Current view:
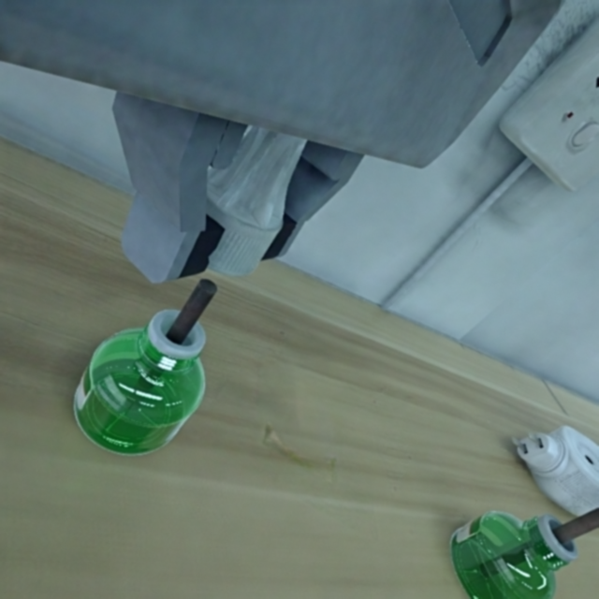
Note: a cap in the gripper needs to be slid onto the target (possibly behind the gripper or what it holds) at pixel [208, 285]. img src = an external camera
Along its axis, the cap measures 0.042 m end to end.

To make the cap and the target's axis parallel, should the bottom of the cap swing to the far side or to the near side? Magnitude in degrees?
0°
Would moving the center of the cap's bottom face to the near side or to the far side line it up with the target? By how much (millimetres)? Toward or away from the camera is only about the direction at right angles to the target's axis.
Far side, 5.5 mm
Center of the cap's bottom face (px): [214, 244]
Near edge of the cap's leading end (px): [200, 265]
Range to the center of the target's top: 14.2 cm
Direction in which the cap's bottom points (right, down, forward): [-0.55, 0.68, 0.49]
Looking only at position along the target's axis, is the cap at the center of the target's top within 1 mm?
No
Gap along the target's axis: 18.0 mm
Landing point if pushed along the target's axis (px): [189, 285]
